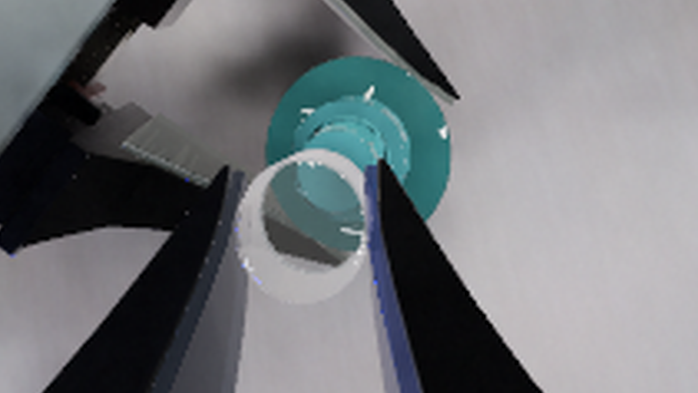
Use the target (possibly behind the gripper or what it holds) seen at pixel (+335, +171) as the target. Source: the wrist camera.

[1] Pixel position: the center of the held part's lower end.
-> (316, 210)

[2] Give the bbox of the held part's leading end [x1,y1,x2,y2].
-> [258, 149, 374, 274]

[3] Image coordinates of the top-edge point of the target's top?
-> (336, 128)

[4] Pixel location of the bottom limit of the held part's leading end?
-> (315, 274)

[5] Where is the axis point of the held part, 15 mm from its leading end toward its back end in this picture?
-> (308, 220)

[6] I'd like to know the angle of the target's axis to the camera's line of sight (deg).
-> 9°

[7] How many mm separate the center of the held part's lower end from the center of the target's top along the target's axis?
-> Unclear when looking along the axis: roughly 0 to 13 mm. A side view would settle it.

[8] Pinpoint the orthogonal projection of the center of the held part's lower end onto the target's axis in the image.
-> (334, 172)

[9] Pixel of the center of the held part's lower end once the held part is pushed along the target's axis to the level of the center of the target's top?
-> (317, 208)

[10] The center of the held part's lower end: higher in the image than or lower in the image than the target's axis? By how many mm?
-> lower, 6.4 mm

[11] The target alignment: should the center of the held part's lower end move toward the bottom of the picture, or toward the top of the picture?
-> up

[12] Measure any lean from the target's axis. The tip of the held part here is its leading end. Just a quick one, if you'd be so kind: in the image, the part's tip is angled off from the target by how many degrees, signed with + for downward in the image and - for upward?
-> +3°

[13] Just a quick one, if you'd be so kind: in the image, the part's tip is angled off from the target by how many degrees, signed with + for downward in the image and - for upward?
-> +3°

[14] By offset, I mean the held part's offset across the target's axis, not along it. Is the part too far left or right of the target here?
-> left
